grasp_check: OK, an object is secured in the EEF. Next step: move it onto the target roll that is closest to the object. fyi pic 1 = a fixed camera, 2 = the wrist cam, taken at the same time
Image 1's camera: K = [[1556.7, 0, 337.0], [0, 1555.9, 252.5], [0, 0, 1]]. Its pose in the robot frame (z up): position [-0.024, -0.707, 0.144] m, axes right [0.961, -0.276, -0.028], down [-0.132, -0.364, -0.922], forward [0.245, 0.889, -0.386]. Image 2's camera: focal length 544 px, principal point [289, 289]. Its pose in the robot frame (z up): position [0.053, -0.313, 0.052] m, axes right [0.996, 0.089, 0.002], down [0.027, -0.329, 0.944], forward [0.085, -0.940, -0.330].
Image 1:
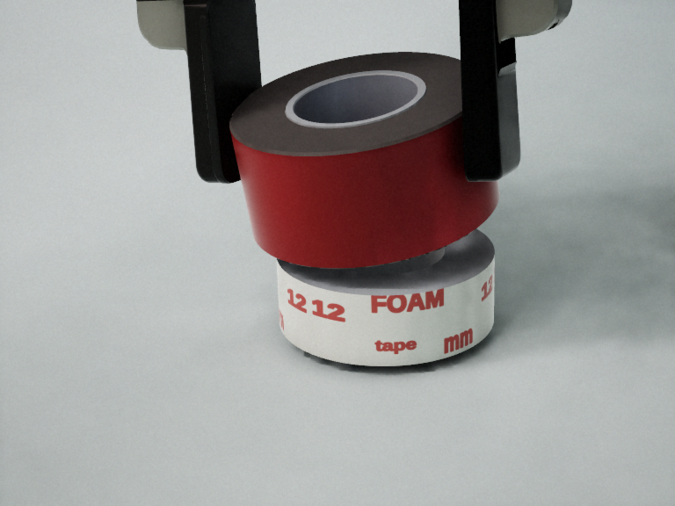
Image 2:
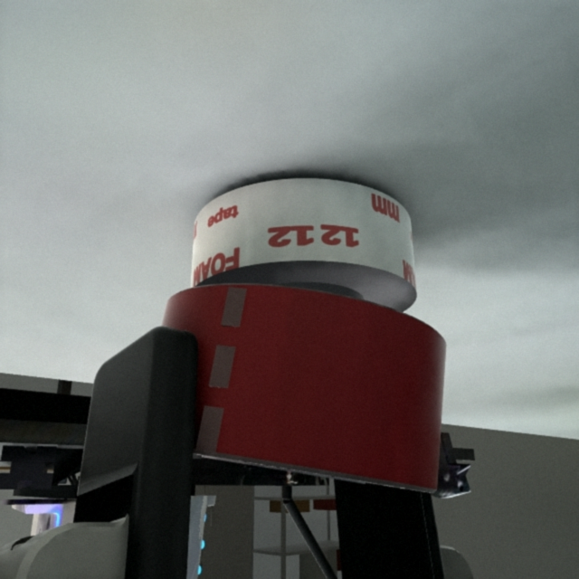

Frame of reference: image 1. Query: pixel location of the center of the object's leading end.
[374, 209]
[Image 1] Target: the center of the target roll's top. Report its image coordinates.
[385, 250]
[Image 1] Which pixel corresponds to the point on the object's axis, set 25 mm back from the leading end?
[354, 100]
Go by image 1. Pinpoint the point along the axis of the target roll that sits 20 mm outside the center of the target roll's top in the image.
[383, 160]
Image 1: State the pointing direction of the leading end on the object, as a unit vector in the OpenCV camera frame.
[0.17, 0.88, 0.44]
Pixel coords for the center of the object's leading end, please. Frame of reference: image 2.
[303, 331]
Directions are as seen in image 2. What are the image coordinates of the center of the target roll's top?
[303, 302]
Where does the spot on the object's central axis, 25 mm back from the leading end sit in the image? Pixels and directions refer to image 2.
[282, 466]
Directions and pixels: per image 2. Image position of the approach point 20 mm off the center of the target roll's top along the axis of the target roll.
[304, 401]
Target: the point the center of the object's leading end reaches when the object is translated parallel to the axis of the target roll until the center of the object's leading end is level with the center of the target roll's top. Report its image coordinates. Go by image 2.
[303, 294]
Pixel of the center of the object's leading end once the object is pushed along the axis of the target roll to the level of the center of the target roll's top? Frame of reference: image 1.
[375, 241]
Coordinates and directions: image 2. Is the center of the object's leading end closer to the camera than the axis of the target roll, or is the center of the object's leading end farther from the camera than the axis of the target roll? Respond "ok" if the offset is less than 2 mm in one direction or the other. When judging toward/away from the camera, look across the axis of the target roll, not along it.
Closer
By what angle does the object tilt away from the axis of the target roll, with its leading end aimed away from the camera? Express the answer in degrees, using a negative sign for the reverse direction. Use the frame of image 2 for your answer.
-1
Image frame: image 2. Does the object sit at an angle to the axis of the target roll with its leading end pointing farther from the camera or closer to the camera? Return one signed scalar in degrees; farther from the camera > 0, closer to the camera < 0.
-1
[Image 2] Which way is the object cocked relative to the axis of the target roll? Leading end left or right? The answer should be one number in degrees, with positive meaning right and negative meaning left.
9
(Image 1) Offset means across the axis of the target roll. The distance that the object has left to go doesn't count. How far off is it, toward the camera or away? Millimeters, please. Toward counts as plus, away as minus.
-5 mm
